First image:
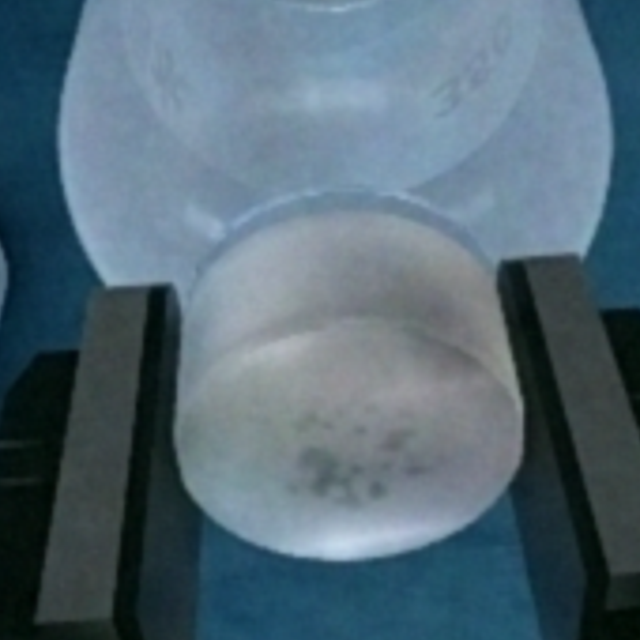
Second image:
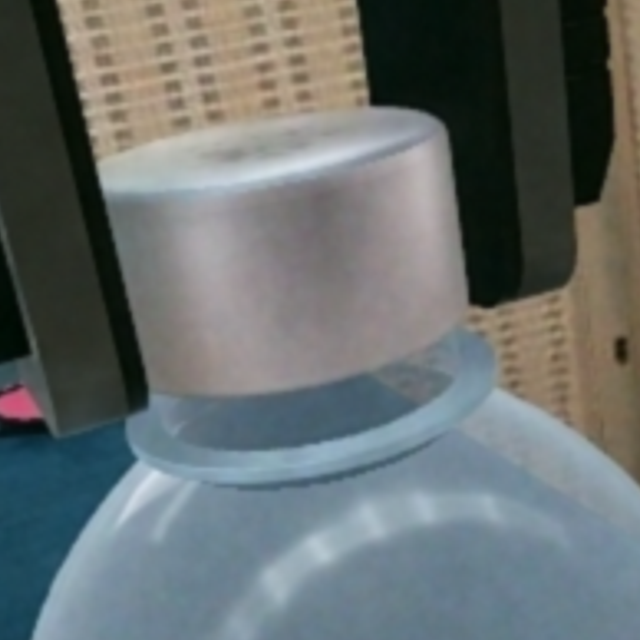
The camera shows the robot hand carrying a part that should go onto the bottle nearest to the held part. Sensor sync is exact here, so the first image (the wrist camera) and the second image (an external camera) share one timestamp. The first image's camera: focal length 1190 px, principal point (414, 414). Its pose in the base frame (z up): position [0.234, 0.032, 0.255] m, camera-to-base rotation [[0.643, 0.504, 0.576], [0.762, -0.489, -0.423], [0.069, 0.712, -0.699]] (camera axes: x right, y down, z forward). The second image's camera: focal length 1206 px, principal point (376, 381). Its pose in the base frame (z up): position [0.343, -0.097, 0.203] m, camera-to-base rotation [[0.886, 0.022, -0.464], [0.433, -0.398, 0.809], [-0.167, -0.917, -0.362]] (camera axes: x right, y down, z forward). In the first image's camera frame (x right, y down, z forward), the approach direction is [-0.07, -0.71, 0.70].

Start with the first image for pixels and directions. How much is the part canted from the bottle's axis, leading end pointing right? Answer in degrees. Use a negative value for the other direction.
-1

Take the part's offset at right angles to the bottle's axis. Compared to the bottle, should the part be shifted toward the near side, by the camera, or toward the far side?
Toward the far side, 2.0 mm.

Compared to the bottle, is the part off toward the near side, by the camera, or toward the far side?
Toward the near side, 2.0 mm.

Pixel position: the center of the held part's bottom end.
(344, 339)

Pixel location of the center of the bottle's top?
(346, 323)

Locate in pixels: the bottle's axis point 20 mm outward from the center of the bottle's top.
(353, 477)

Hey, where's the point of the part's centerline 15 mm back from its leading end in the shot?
(352, 458)

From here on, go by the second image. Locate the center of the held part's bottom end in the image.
(288, 325)

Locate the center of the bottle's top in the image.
(310, 382)

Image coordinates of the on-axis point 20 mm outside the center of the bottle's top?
(261, 142)

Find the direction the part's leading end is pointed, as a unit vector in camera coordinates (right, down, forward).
[0.15, 0.92, 0.36]

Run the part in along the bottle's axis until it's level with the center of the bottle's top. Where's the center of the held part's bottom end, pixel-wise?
(299, 376)

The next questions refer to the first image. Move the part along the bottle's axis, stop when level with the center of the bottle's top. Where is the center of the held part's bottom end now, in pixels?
(343, 308)
